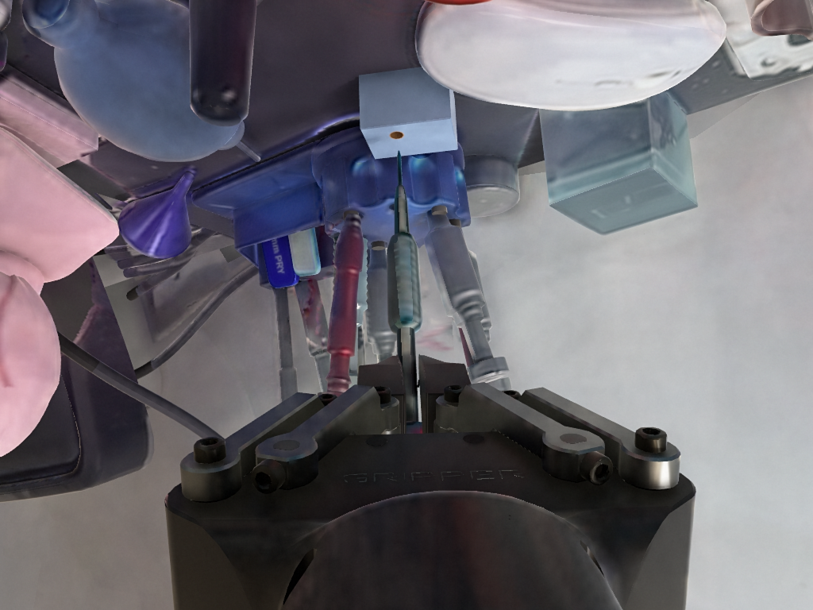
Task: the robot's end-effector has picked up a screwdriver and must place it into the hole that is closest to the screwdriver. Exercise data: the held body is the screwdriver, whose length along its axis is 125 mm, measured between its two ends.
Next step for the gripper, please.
Tilt the screwdriver's tail end 15° away from the viewer, pivoting on its leading end. Shift the screwdriver 0.6 mm to the left and 3.8 mm away from the viewer. Then slide it straight in.
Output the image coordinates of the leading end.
[398, 150]
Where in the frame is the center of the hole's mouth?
[396, 135]
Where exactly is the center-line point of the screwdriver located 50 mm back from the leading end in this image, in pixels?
[403, 256]
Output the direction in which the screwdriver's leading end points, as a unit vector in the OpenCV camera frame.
[-0.04, -0.88, 0.48]
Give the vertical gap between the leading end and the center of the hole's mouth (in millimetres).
8.9 mm
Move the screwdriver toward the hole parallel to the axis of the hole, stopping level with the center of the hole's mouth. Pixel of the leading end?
[398, 130]
